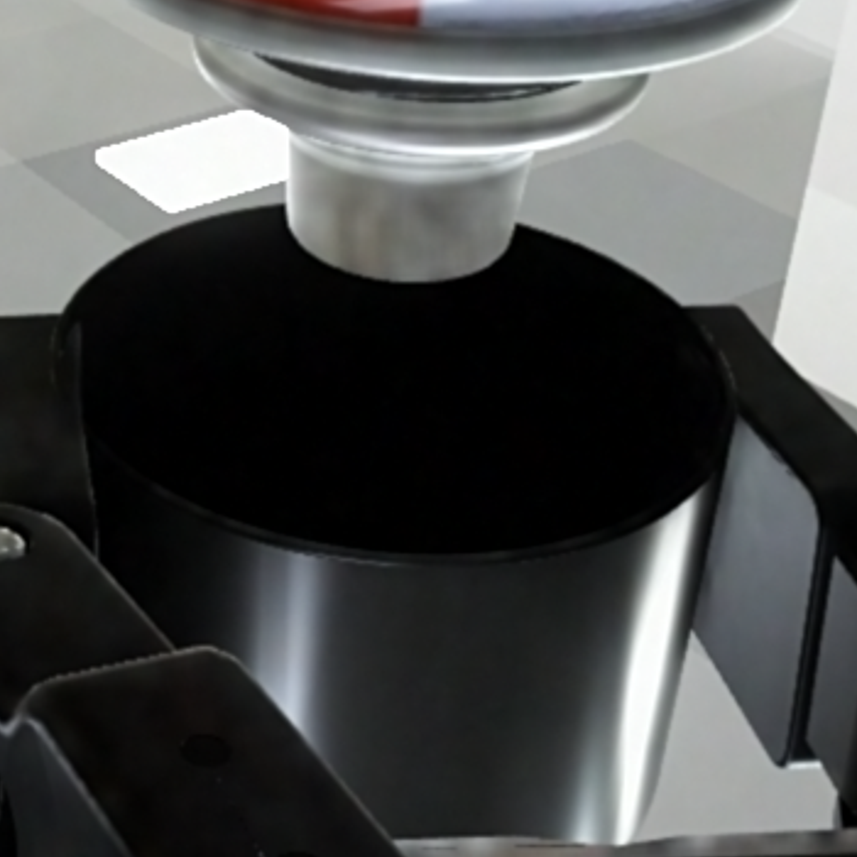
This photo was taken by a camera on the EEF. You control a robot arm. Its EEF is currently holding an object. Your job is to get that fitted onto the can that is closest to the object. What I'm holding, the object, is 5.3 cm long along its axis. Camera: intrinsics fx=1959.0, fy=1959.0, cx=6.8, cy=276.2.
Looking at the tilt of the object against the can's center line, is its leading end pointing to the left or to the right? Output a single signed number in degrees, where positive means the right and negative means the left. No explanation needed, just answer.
-1
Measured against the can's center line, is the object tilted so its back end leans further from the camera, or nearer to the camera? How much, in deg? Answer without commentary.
0°
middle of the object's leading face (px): (384, 353)
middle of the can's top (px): (398, 233)
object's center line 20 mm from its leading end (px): (366, 555)
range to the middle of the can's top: 15.2 cm
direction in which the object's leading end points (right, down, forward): [-0.02, -0.87, -0.50]
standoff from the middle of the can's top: 10.7 mm
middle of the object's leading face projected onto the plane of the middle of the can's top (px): (397, 233)
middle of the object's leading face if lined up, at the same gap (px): (385, 353)
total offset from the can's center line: 0.1 mm
